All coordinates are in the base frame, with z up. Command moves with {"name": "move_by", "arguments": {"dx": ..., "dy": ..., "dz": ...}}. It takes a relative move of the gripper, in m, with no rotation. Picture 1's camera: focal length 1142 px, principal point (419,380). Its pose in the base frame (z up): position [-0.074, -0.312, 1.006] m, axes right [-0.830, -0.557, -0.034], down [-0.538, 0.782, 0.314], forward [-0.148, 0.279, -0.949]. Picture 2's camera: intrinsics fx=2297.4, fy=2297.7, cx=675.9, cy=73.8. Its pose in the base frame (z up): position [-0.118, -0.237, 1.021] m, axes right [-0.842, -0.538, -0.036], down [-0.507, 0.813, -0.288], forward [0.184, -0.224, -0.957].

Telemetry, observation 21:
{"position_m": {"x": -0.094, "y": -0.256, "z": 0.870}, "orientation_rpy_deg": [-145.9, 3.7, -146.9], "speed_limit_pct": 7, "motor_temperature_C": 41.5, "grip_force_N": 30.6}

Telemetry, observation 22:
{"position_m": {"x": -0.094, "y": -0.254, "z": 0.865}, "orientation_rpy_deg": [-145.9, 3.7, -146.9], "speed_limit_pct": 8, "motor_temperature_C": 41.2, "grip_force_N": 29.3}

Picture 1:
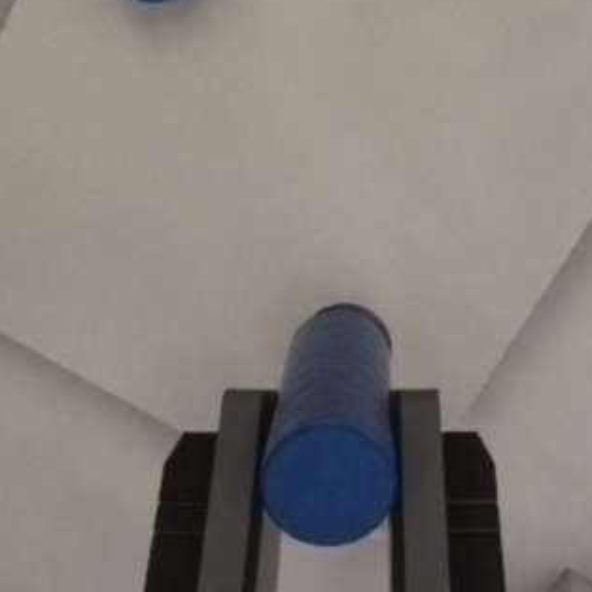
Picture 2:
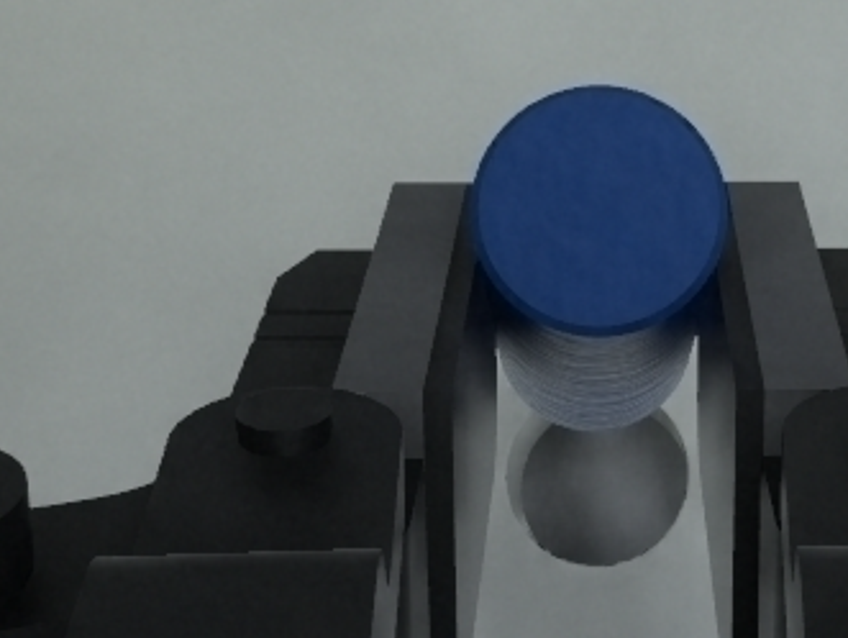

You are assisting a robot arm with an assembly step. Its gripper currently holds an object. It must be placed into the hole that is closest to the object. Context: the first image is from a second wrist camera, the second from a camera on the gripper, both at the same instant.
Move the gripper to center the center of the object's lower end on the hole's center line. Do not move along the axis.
{"name": "move_by", "arguments": {"dx": -0.003, "dy": 0.007, "dz": 0.000}}

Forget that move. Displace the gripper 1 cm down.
{"name": "move_by", "arguments": {"dx": 0.000, "dy": 0.000, "dz": -0.010}}

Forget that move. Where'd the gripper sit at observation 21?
{"x": -0.094, "y": -0.256, "z": 0.870}
